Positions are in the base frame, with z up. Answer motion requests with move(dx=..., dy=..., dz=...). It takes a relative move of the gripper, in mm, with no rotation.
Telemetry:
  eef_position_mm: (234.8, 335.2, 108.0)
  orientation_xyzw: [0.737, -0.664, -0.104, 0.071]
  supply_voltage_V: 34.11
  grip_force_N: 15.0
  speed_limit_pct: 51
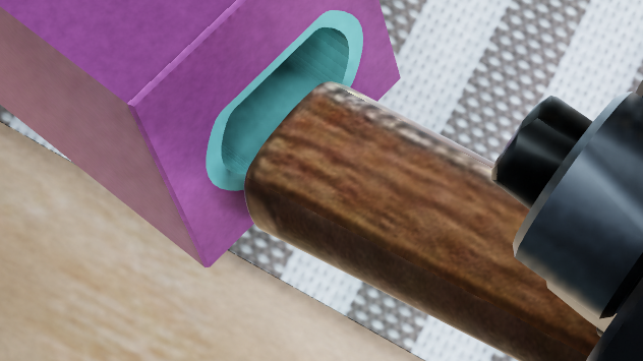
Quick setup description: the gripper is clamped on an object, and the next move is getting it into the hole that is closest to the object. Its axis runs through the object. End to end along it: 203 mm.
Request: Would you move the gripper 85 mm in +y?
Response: move(dx=0.0, dy=85.0, dz=0.0)
